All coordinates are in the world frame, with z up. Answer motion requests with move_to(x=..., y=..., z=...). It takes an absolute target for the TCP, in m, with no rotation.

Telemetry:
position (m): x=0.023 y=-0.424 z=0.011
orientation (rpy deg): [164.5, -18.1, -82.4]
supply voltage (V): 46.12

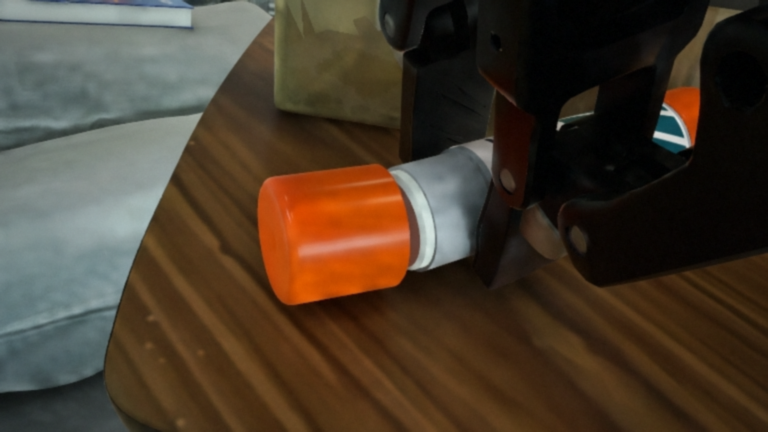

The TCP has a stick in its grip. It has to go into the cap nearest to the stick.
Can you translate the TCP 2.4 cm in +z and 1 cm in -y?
move_to(x=0.023, y=-0.434, z=0.035)
